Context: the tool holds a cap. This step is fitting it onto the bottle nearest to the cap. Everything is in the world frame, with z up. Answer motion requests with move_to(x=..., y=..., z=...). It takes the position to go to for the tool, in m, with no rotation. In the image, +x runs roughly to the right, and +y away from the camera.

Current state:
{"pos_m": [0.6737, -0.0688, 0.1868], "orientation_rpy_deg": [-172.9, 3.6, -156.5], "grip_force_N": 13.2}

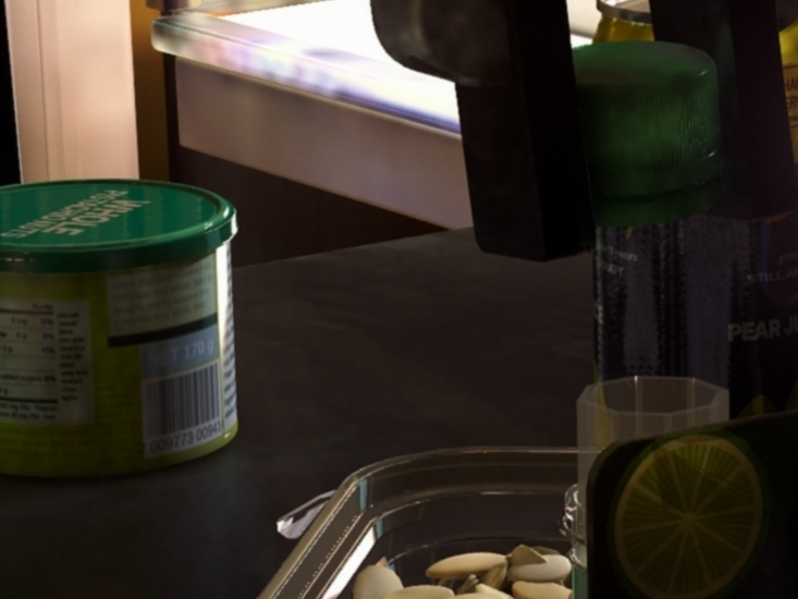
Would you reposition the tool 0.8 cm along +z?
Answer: move_to(x=0.6737, y=-0.0688, z=0.1948)

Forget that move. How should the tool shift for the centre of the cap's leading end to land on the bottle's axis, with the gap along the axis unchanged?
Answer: move_to(x=0.6765, y=-0.0715, z=0.1868)

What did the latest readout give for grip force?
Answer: 13.2 N
